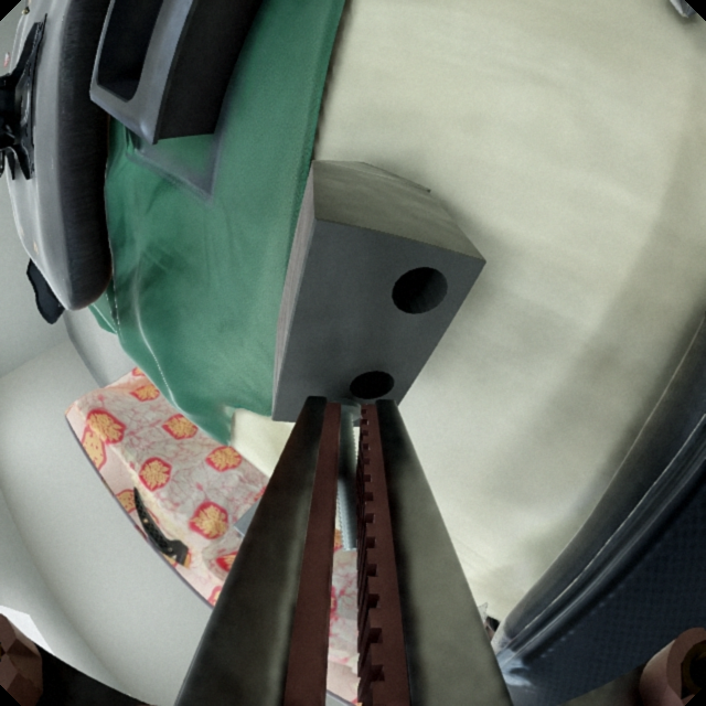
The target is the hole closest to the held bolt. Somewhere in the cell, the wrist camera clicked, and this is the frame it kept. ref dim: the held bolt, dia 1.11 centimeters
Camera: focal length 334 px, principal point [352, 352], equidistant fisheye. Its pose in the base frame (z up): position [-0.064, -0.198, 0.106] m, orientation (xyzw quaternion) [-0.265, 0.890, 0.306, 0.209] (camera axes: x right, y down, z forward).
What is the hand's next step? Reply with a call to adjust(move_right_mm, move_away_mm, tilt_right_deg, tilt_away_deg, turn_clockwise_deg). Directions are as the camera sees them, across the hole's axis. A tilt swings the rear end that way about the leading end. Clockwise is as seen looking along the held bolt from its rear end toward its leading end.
adjust(9.2, -1.7, 1, -7, 0)

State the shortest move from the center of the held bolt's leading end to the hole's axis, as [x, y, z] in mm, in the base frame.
[-5.7, -5.5, -5.0]

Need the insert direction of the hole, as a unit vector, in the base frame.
[0.66, 0.00, -0.75]

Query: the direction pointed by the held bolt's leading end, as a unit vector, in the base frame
[0.69, -0.12, -0.72]
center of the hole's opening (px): [372, 385]
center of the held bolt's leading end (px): [339, 403]
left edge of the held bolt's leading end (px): [320, 406]
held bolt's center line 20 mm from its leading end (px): [347, 477]
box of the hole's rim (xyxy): [350, 371, 394, 399]
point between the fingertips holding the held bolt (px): [349, 445]
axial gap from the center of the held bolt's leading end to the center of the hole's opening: 3.0 mm
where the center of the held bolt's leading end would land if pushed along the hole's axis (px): [338, 394]
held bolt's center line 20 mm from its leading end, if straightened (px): [347, 473]
